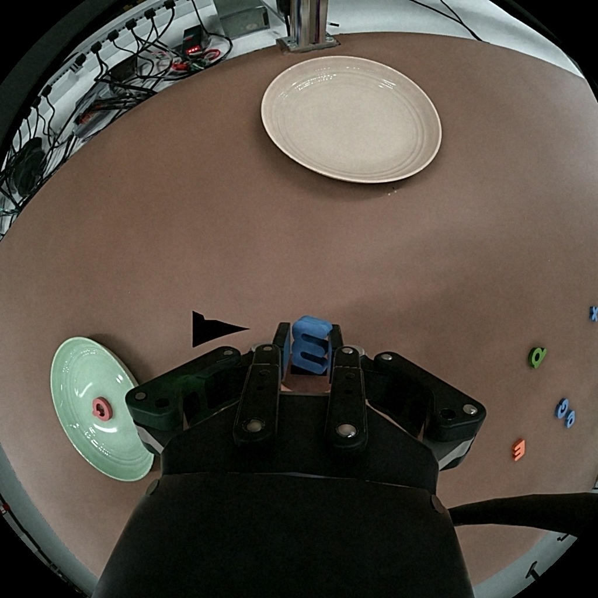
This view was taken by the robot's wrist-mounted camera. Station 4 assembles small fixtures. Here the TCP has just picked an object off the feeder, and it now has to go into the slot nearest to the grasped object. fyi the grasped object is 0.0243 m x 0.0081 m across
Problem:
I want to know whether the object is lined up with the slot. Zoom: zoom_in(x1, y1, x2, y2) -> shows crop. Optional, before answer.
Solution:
zoom_in(250, 290, 350, 390)
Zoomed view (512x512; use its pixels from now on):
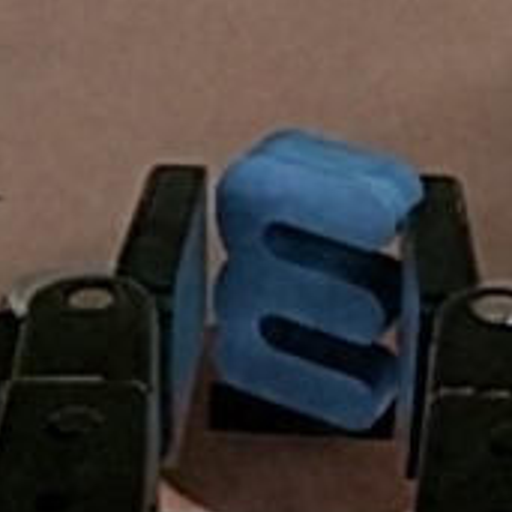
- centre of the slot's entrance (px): (302,411)
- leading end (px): (303,393)
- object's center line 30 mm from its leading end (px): (317,200)
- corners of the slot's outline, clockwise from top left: (208,381), (397,392), (400,440), (201,429)
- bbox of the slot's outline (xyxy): [201, 381, 400, 440]
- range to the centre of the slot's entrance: 17.6 cm
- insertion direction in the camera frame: [-0.03, 0.90, 0.43]
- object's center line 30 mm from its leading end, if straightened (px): (317,202)
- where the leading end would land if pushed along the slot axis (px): (302,414)
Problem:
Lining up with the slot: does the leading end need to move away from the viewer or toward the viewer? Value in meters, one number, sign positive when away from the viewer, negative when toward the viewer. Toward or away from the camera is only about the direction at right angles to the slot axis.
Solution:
0.0006
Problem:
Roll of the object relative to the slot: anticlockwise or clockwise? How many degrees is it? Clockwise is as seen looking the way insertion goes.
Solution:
clockwise, 27°
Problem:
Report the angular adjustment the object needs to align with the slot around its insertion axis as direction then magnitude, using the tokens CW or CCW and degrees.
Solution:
CCW 27
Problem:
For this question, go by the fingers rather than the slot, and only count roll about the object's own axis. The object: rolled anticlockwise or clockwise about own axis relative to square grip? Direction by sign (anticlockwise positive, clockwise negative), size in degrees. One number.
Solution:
-27
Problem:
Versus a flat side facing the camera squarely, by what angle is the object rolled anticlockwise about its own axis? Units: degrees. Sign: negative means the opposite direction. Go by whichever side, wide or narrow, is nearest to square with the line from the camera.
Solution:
-26
